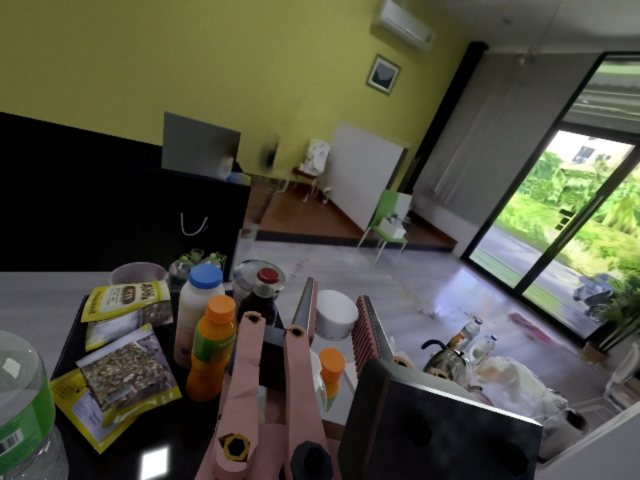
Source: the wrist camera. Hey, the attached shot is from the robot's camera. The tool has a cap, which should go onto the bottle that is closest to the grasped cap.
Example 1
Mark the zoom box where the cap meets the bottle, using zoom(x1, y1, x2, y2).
zoom(250, 280, 390, 420)
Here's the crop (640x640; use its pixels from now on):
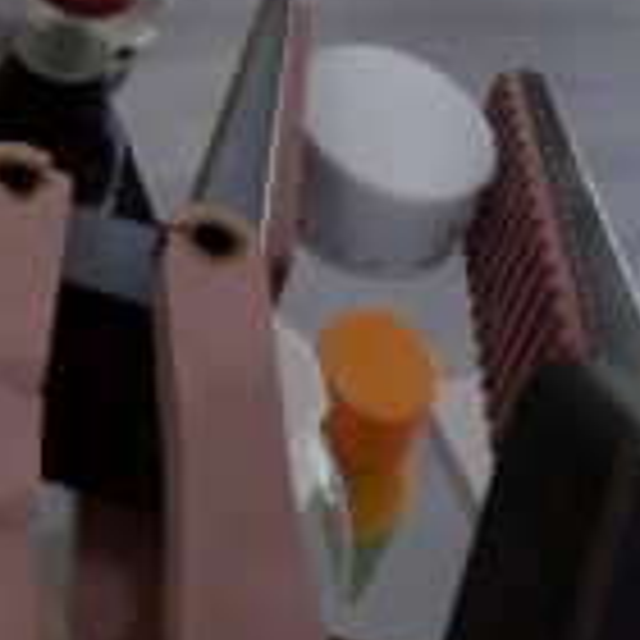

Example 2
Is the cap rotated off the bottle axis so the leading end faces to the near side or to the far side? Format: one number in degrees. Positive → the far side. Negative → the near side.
0

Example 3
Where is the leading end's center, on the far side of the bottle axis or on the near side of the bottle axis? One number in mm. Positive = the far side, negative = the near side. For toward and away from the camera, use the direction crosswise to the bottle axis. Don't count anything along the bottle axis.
7.3

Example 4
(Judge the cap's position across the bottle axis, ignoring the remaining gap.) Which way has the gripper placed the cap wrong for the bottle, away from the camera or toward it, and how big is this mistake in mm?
Away from the camera, 7.3 mm.

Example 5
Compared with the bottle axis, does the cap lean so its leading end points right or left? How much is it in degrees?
right, 1°

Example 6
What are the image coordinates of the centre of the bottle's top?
(251, 377)

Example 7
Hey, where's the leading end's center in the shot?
(360, 192)

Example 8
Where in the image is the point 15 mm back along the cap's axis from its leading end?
(396, 114)

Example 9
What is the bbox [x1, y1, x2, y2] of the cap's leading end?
[258, 115, 460, 281]

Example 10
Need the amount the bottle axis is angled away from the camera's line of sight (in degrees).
39°

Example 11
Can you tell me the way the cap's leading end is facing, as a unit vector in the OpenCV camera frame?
[-0.31, 0.85, 0.43]

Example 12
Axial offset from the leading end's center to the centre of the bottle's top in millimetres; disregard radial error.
35.1 mm

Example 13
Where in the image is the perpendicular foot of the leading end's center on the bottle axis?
(326, 215)

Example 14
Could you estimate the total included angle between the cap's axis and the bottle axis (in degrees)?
1°
